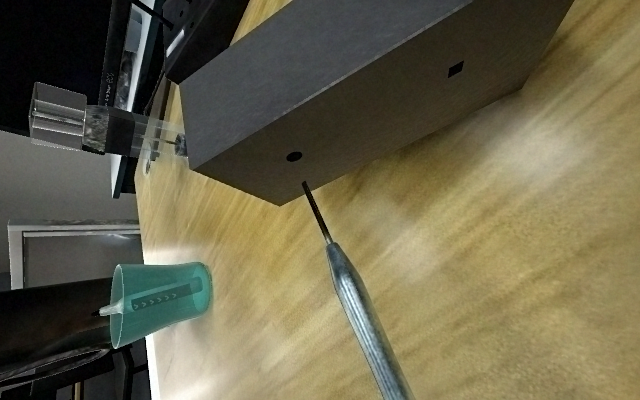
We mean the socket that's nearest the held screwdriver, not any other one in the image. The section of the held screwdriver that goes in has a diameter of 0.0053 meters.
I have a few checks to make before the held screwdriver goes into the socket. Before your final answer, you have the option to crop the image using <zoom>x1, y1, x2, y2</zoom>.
<zoom>240, 130, 390, 280</zoom>
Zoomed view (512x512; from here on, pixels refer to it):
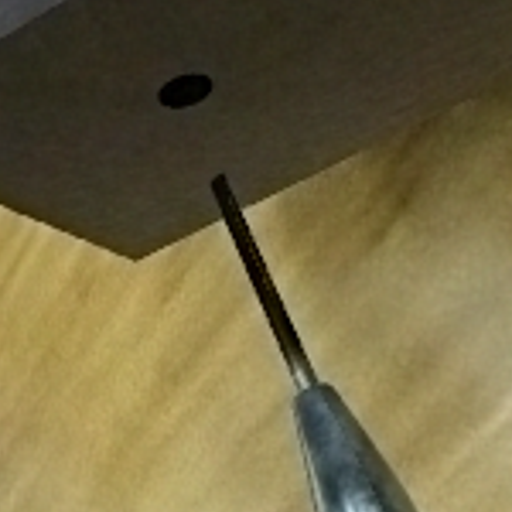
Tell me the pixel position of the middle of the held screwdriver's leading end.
(216, 179)
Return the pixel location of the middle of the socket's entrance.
(185, 91)
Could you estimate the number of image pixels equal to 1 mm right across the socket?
9.5
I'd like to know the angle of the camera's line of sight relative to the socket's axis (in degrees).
57
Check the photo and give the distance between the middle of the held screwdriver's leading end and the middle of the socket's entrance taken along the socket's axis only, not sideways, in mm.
11.2
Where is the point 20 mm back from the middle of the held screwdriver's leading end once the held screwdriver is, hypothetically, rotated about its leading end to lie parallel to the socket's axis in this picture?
(278, 366)
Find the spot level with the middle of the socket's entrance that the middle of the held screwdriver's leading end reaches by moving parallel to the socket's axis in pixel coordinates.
(186, 88)
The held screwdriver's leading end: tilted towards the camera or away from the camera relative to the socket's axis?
away
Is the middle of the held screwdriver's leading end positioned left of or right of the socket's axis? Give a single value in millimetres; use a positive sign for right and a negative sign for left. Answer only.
+0.2
